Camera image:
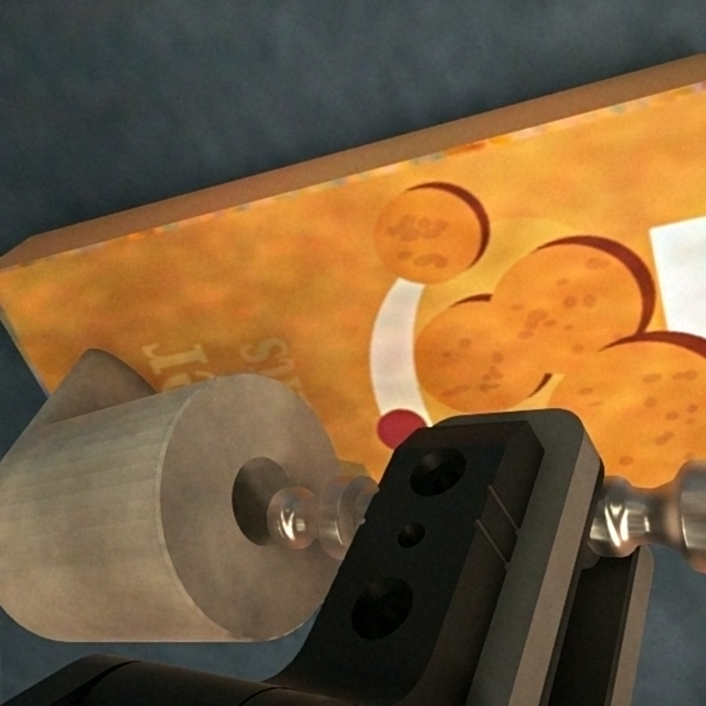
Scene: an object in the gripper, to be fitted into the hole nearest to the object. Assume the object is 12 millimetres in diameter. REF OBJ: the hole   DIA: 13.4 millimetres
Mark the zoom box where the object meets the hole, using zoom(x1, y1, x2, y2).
zoom(180, 380, 410, 610)
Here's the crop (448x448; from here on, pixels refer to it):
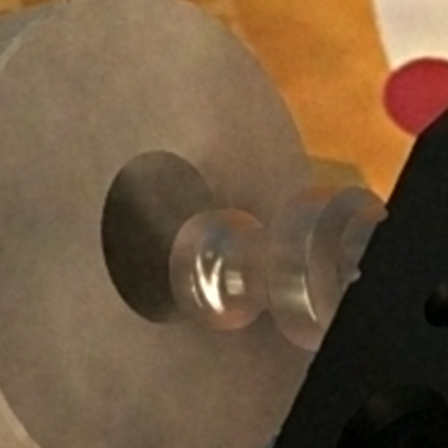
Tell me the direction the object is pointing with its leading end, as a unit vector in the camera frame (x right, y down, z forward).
[-0.78, 0.13, 0.61]
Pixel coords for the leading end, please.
(198, 268)
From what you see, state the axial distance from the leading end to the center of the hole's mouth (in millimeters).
0.6 mm
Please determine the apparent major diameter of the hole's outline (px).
174 px
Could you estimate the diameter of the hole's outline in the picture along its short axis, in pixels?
121 px
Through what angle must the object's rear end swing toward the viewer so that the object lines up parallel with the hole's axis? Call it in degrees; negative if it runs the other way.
0
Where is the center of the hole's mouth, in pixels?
(164, 236)
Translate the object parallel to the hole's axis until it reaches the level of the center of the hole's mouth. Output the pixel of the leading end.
(193, 269)
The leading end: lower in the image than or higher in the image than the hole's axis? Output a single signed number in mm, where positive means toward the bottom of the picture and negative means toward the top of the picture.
2.8
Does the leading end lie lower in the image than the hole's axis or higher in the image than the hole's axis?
Lower
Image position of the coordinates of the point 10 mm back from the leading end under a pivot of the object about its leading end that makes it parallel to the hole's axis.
(295, 256)
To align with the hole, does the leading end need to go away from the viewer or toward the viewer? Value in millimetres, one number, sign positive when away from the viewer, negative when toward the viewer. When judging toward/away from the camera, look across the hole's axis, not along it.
-2.8
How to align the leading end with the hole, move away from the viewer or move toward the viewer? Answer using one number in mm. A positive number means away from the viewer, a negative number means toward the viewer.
-2.8
